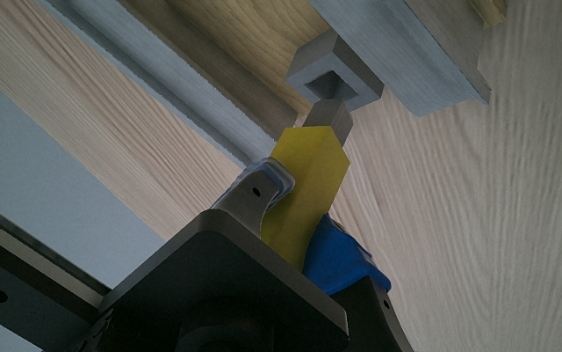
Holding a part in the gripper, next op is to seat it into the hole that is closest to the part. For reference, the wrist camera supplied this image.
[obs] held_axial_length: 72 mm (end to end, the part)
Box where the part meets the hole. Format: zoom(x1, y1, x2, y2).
zoom(240, 0, 450, 210)
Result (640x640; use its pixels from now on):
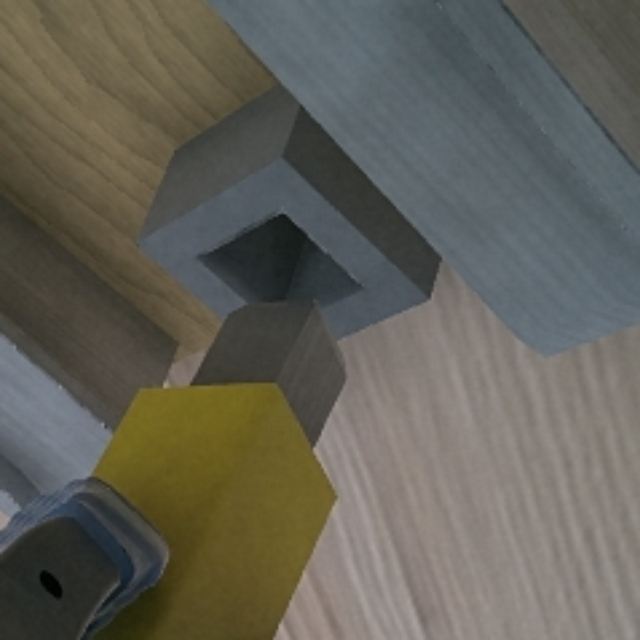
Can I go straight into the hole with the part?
Not yet. Swing the part's tail end 7° right, pivoting on its leading end. Twist it 19° counterclockwise, as seen from its tail end. Shift the part 4.4 mm left and 3.1 mm farther from the camera. Then push it straight in.
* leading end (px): (295, 329)
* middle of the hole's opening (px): (278, 272)
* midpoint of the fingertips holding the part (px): (141, 613)
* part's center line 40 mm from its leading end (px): (168, 579)
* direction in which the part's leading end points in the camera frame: [0.41, -0.76, 0.51]
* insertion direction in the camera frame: [0.31, -0.82, 0.49]
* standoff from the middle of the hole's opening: 10.5 mm
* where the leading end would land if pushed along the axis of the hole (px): (316, 267)
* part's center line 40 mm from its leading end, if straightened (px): (205, 600)
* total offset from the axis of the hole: 5.4 mm
